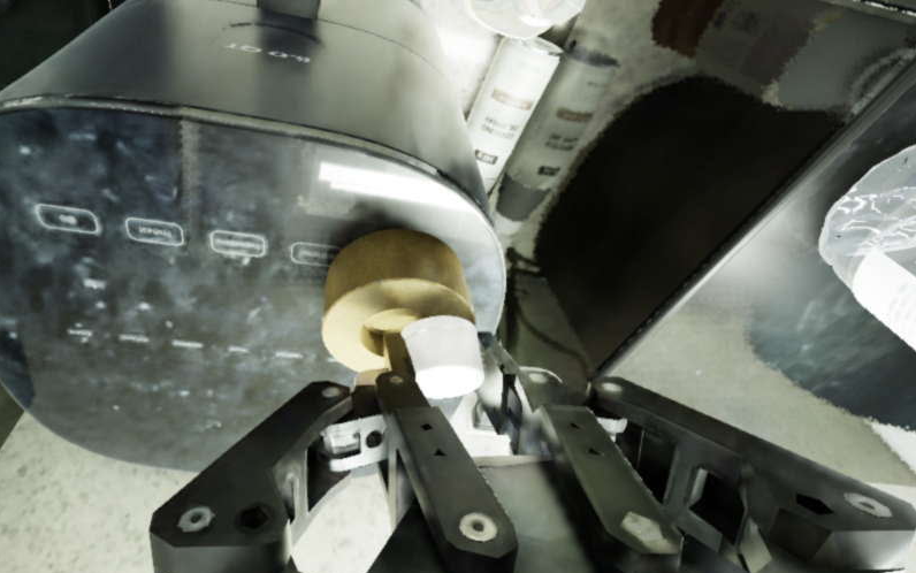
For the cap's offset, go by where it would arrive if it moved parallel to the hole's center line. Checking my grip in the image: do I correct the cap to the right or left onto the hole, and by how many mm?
Left, 15 mm

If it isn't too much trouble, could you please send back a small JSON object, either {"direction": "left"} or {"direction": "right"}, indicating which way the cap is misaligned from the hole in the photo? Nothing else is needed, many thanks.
{"direction": "right"}

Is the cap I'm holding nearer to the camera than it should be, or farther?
It's nearer than it should be.

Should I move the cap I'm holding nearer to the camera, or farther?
I should move it farther.

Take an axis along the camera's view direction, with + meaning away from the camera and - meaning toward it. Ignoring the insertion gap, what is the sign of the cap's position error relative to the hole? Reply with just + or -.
-

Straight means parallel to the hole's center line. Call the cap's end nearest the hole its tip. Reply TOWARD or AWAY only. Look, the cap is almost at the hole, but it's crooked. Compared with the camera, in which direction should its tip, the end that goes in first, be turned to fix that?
AWAY

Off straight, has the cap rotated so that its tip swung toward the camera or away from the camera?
Toward the camera

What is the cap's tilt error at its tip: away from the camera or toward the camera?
The tip is off by 10° toward the camera.
